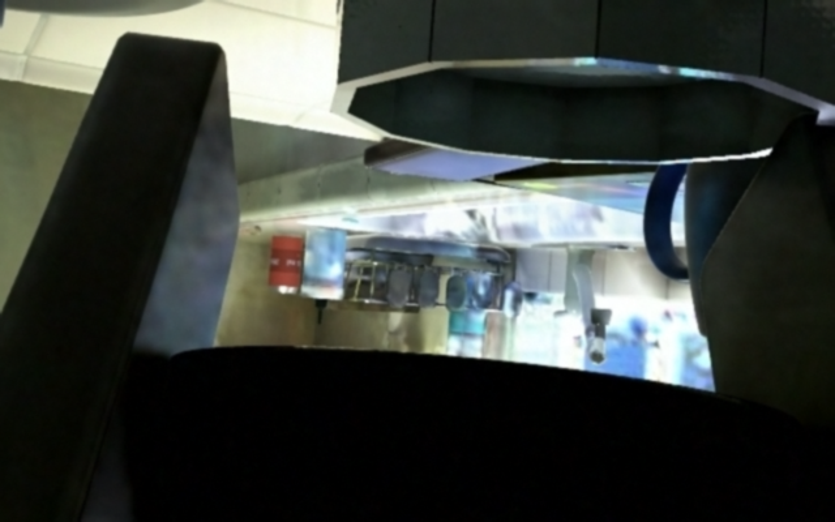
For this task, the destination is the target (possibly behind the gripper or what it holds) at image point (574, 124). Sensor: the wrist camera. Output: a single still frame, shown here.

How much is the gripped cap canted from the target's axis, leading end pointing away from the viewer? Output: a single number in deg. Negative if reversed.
12.1
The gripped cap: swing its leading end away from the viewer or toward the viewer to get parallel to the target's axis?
toward
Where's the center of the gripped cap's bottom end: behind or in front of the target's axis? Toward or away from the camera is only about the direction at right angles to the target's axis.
in front
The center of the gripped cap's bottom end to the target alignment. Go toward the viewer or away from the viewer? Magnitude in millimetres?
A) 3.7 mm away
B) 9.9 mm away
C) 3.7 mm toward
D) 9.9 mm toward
A
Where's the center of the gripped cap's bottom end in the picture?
(474, 399)
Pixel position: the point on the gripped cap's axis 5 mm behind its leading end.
(468, 468)
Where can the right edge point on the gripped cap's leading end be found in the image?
(788, 429)
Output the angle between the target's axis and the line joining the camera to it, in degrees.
78.7
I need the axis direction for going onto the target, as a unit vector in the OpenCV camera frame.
[0.08, -1.00, 0.03]
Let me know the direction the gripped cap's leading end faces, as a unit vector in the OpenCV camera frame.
[0.11, -0.96, 0.24]
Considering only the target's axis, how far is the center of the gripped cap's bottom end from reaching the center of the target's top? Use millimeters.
21.3 mm
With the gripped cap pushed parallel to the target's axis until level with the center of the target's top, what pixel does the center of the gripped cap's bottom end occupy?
(495, 110)
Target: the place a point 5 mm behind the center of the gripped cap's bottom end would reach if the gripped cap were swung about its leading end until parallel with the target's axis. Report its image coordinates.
(469, 467)
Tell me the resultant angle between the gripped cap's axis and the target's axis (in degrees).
12.1
